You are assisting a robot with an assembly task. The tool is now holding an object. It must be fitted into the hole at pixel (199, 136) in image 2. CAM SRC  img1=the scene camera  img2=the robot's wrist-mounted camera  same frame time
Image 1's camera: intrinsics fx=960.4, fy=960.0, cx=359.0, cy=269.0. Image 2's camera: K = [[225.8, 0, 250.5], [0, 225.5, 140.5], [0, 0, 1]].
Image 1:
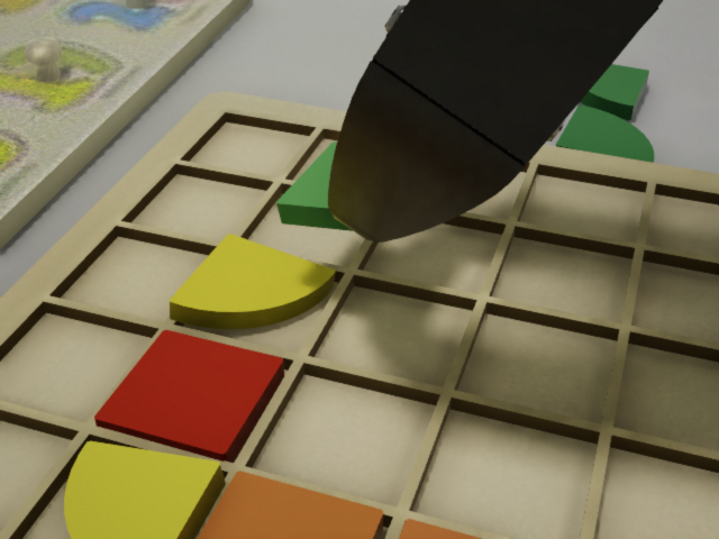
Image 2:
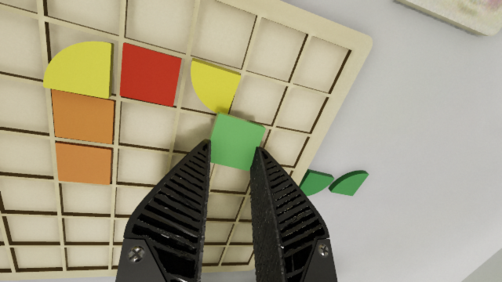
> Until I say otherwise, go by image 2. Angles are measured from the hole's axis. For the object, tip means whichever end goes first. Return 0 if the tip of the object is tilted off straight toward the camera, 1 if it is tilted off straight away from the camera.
1

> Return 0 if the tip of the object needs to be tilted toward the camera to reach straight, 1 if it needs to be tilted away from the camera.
0

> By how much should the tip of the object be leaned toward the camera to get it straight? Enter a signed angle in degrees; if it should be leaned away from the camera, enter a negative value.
9.5°

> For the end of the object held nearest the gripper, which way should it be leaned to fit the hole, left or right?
left

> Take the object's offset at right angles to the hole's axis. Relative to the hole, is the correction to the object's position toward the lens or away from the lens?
Away from the lens

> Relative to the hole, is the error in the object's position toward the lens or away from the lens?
Toward the lens

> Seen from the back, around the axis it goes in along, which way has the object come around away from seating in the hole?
Clockwise

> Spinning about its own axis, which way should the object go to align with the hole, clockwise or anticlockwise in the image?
It should go anticlockwise.

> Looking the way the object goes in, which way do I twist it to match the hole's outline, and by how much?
Counterclockwise, 5.9°

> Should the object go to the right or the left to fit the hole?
It should go to the left.

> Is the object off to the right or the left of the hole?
It's off to the right.
